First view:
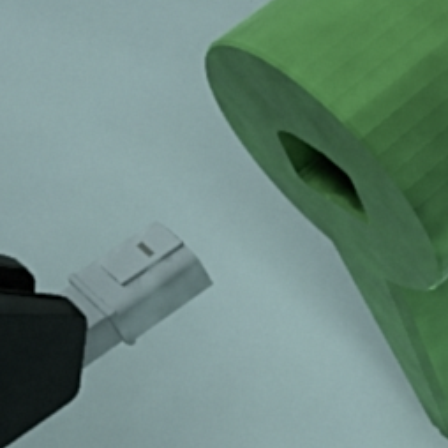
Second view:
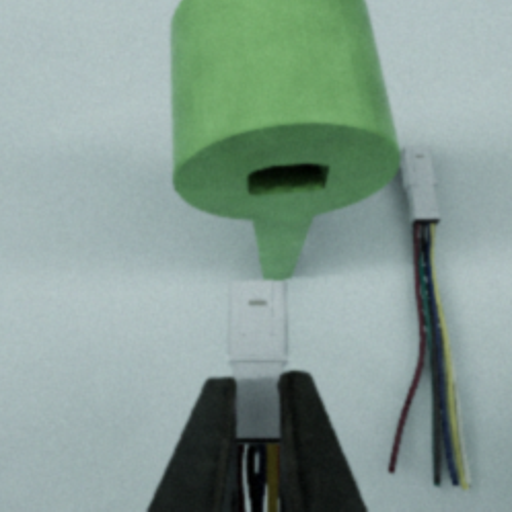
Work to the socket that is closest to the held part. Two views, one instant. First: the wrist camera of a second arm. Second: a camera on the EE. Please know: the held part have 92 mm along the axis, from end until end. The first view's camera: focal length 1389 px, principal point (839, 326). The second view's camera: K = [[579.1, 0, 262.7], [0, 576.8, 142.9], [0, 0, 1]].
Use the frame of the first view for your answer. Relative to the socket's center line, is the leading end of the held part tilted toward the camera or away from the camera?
toward
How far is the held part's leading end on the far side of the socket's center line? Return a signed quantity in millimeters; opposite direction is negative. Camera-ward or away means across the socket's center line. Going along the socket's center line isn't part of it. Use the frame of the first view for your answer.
7.3
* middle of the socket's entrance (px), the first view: (321, 174)
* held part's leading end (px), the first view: (185, 249)
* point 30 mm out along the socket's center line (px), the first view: (156, 310)
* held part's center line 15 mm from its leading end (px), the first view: (90, 311)
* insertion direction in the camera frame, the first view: [0.58, -0.67, 0.46]
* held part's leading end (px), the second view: (258, 284)
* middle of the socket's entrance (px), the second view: (287, 179)
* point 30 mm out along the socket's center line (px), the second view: (306, 331)
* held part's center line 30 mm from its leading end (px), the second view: (250, 464)
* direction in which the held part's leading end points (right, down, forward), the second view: [0.04, -0.88, 0.48]
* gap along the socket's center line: 20.1 mm
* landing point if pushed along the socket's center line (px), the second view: (249, 188)
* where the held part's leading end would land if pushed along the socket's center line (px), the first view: (292, 163)
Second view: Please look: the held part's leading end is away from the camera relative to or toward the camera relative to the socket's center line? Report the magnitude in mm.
away, 2.3 mm
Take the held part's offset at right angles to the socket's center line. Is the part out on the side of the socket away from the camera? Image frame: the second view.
Yes
